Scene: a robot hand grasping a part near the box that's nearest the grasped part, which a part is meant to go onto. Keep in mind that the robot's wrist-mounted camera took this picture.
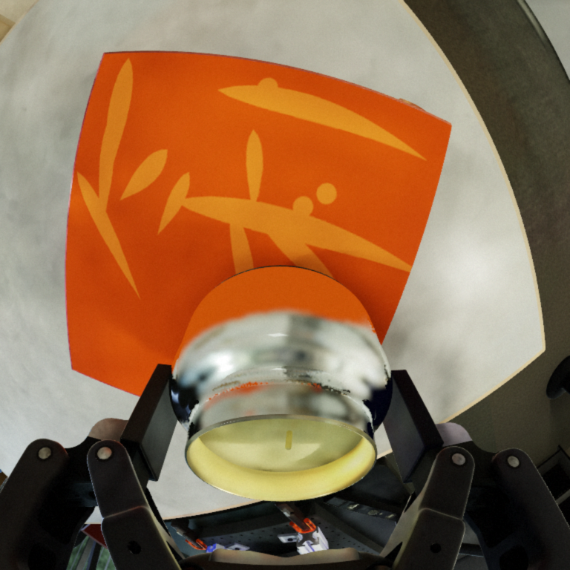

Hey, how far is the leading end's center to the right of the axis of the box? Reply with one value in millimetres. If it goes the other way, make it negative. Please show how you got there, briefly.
Leading end at [280, 345], box at [310, 287]
Gap along the axis ≈ 26.2 mm
Pushed straight on, it lands at [281, 320]
Its miss has a component of 31.5 px to the left
Scale that way ≈ 1.94 px/mm
Offset = 31.5 / 1.94 = 16.2 mm
=> -16.2

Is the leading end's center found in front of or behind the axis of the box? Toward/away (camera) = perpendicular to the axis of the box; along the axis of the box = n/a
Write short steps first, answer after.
Leading end at [280, 345], box at [310, 287]
Gap along the axis ≈ 26.2 mm
Pushed straight on, it lands at [281, 320]
Its miss has a component of 30.9 px away from the viewer
Scale that way ≈ 1.8 px/mm
Offset = 30.9 / 1.8 = 17.2 mm
=> Behind

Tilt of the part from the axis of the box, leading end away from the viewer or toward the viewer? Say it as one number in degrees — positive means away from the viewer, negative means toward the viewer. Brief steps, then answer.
Leading end at [280, 345]
50 mm back along its center line: [280, 442]
If it were straight, that would be at [278, 425]
The difference has a component of 18.8 px away from the viewer
At about 2.12 px/mm, that's 18.8 / 2.12 = 8.9 mm
Its back end leans asin(8.9 / 50) = 10° that way, so its leading end points toward the viewer
=> -10
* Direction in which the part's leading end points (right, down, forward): [-0.01, -0.47, 0.88]
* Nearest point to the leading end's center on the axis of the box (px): [315, 307]
